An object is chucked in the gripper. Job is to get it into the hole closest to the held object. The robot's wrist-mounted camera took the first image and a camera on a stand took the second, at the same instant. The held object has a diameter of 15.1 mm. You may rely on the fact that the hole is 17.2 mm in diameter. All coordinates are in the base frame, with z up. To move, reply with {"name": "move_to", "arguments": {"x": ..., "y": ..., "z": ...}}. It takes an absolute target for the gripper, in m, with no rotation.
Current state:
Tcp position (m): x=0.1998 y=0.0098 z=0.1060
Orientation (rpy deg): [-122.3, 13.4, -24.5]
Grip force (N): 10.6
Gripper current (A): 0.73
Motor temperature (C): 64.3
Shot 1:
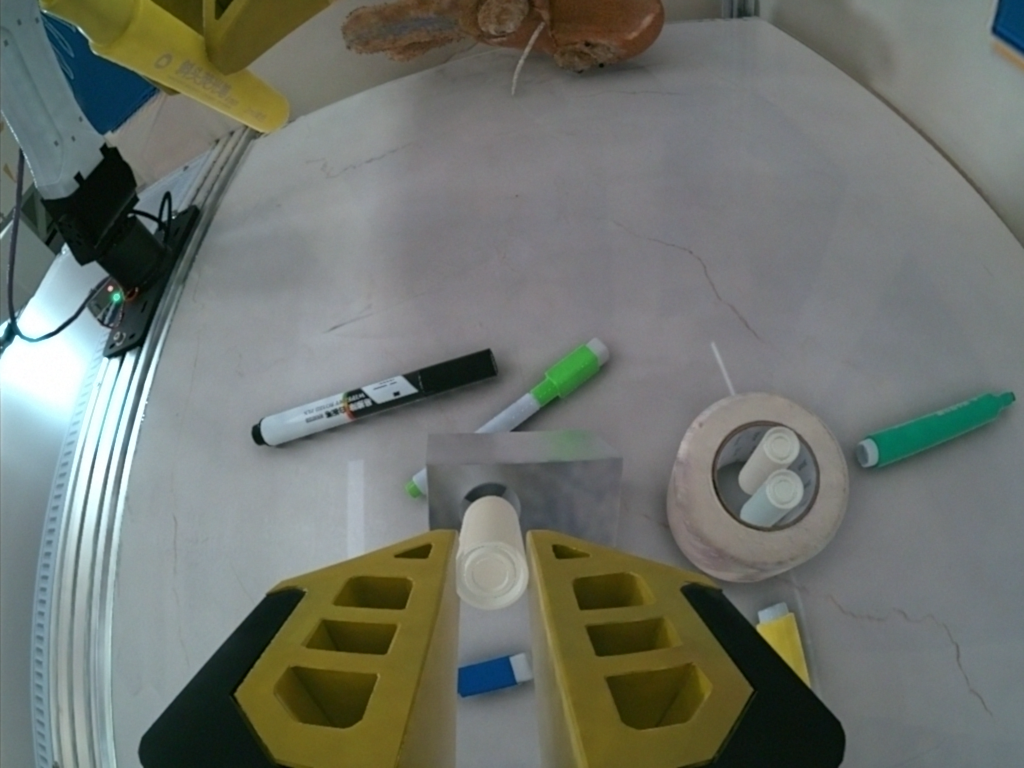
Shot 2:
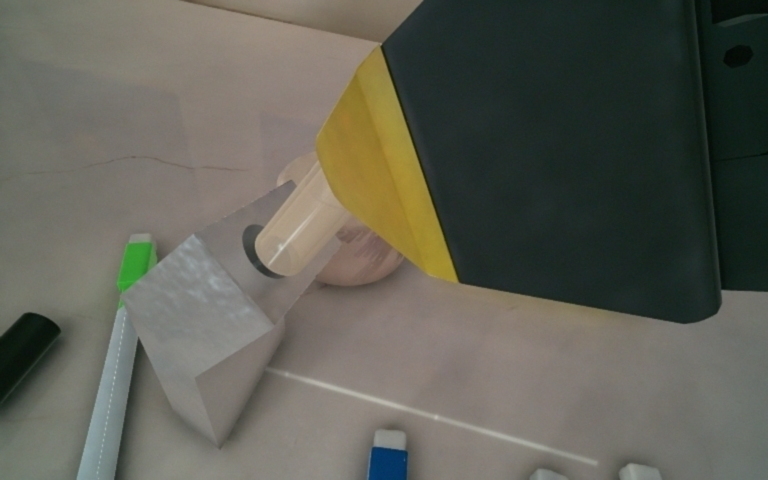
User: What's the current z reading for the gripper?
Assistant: 0.1060
